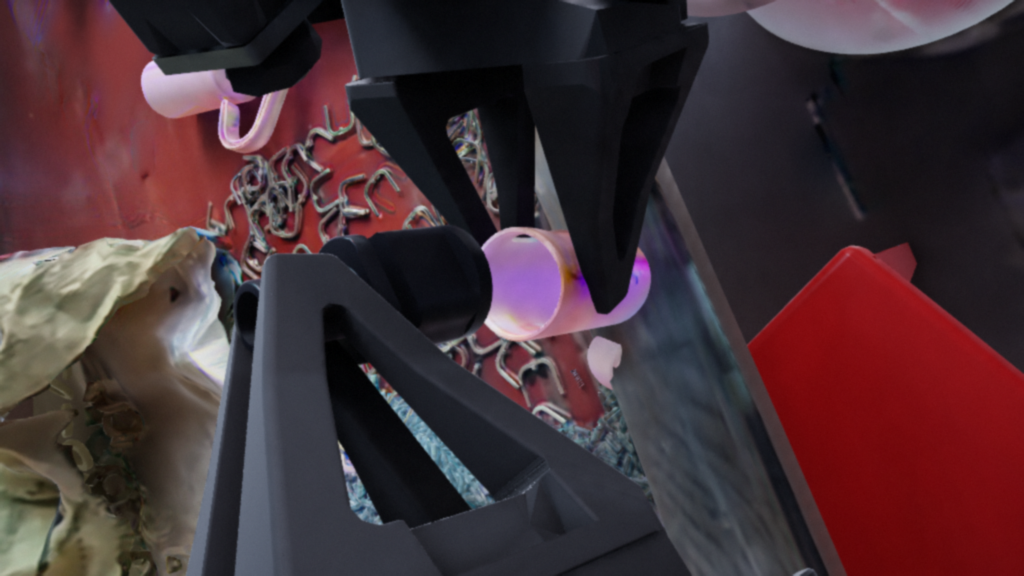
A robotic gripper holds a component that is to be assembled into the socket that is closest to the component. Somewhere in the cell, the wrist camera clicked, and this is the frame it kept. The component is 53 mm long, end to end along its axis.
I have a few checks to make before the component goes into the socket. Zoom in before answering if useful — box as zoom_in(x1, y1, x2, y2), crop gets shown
zoom_in(130, 36, 670, 576)
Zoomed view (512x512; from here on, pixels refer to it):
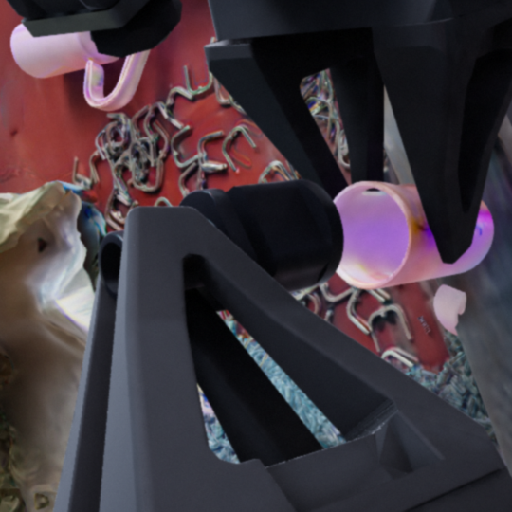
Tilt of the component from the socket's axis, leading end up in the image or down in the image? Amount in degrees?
up, 5.5°
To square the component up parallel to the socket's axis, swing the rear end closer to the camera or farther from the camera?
closer
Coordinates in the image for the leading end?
(306, 232)
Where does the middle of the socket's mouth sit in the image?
(365, 235)
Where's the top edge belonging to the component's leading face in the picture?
(299, 178)
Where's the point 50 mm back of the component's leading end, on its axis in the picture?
(127, 266)
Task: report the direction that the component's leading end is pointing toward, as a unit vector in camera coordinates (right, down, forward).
[0.66, -0.14, 0.74]
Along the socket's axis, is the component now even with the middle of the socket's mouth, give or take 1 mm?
no
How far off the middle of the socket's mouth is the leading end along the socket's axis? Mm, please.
28 mm
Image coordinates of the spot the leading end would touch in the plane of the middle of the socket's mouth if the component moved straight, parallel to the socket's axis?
(365, 229)
